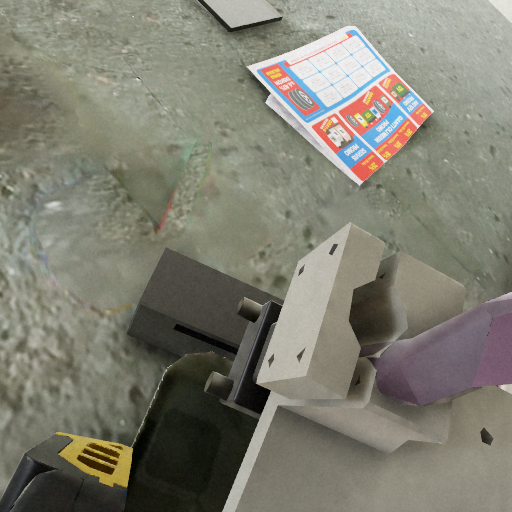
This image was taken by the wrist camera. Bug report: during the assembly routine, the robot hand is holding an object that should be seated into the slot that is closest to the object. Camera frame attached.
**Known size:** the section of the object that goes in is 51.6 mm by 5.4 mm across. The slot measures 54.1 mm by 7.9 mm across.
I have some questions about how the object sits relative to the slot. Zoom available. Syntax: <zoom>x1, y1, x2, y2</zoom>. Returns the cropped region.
<zoom>110, 242, 380, 512</zoom>
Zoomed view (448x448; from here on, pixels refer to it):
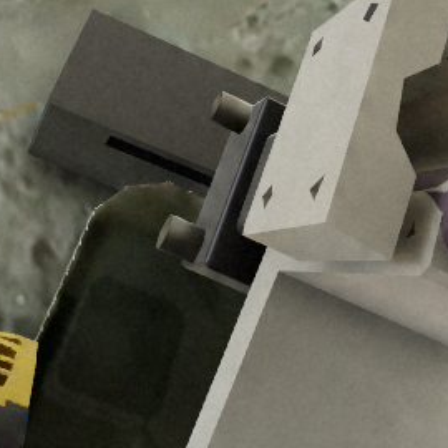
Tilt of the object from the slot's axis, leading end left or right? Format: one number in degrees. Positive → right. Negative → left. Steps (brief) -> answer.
Leading end at (203, 199)
50 mm back along its center line: (143, 389)
If it were straight, that would be at (148, 391)
The difference has a component of 4.9 px left
At about 4.07 px/mm, that's 4.9 / 4.07 = 1.2 mm
Its back end leans asin(1.2 / 50) = 1° that way, so its leading end points right
Answer: 1
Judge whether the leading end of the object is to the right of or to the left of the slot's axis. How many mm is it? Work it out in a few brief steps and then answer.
Leading end at (203, 199), slot at (192, 174)
Gap along the axis ≈ 6.2 mm
Pushed straight in, it lands at (209, 180)
Its miss has a component of 18.0 px right
Scale that way ≈ 3.36 px/mm
Offset = 18.0 / 3.36 = 5.4 mm
Answer: Right, 5.4 mm
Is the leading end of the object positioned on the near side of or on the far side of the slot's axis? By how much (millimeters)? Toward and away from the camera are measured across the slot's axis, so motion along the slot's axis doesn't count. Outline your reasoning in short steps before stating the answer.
Leading end at (203, 199), slot at (192, 174)
Gap along the axis ≈ 6.2 mm
Pushed straight in, it lands at (209, 180)
Its miss has a component of 0.3 px to the far side
Scale that way ≈ 1.28 px/mm
Offset = 0.3 / 1.28 = 0.2 mm
Answer: Far side, 0.2 mm
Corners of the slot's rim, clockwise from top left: (110, 135), (277, 204), (266, 210), (104, 144)
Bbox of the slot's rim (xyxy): [104, 135, 277, 210]
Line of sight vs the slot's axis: 68°
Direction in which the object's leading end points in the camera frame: [0.26, -0.78, 0.57]
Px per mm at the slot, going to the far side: 1.3
